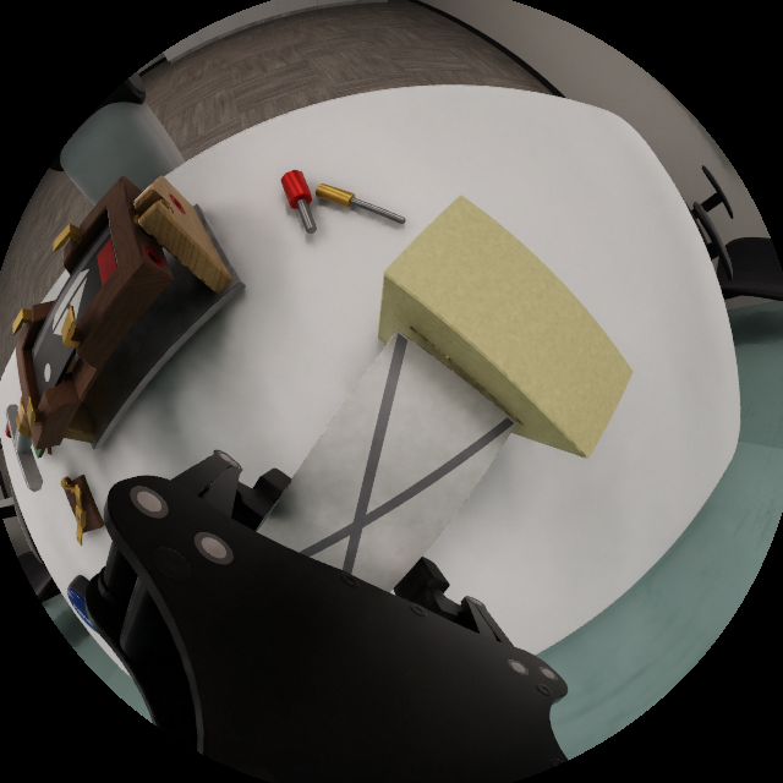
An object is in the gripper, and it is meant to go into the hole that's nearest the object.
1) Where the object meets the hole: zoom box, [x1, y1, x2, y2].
[230, 260, 600, 630]
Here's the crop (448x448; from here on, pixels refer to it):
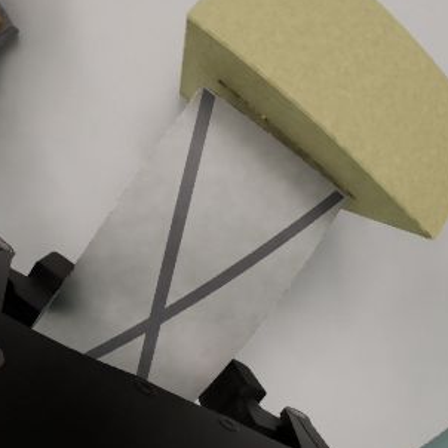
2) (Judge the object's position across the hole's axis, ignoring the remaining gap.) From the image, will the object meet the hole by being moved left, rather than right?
No
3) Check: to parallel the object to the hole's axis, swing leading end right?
Yes
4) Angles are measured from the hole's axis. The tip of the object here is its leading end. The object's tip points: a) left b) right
a
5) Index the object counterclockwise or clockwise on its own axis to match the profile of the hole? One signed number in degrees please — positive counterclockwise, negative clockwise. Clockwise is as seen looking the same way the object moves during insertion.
1
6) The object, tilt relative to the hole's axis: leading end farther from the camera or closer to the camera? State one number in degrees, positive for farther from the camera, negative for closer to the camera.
3
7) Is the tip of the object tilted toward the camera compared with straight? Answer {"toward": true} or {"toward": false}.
{"toward": false}
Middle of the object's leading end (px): (280, 142)
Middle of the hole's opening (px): (294, 143)
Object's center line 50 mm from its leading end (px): (180, 285)
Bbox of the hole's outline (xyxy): [217, 78, 360, 202]
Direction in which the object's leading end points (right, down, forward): [0.58, -0.81, 0.08]
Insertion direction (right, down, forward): [0.63, -0.78, 0.03]
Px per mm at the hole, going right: 3.4
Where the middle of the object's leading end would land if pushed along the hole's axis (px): (284, 136)
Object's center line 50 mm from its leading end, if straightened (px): (172, 276)
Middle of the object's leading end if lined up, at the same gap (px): (289, 149)
